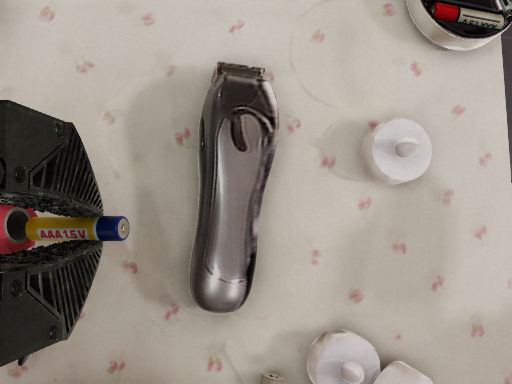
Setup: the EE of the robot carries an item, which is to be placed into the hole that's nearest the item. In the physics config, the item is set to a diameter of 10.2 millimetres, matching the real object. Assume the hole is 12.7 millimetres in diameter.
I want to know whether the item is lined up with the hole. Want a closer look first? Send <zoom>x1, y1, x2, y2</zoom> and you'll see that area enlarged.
<zoom>0, 180, 120, 300</zoom>
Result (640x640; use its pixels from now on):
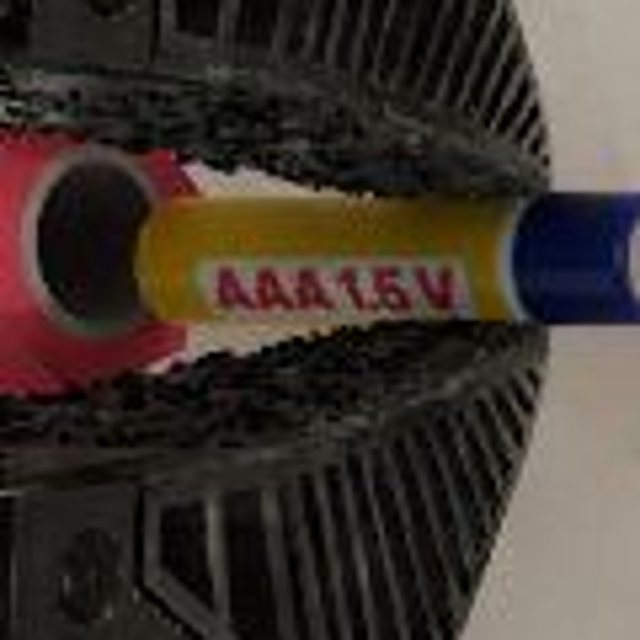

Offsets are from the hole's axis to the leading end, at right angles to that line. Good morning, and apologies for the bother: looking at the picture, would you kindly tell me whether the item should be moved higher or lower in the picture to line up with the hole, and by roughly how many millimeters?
Higher, by 1.9 mm

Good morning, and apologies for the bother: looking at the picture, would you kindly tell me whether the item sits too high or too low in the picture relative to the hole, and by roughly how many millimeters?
Too low, by 1.9 mm

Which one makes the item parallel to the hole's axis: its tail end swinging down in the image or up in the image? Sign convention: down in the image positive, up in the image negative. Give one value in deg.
-3.4

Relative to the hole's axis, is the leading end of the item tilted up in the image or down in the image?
up

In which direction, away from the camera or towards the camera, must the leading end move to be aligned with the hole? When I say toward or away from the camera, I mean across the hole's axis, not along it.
towards

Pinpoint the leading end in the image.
(175,260)

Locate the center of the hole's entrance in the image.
(98,242)

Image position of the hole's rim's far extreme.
(158,238)

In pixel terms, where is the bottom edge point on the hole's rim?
(103,324)

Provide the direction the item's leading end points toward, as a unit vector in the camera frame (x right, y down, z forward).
[-0.96, 0.03, 0.29]

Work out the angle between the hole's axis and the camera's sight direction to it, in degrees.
47.4 deg

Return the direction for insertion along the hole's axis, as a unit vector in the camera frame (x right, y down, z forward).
[-0.96, 0.09, 0.28]

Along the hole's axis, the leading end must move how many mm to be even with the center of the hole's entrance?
3.9 mm

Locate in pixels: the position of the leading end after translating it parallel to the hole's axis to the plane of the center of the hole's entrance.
(135,263)
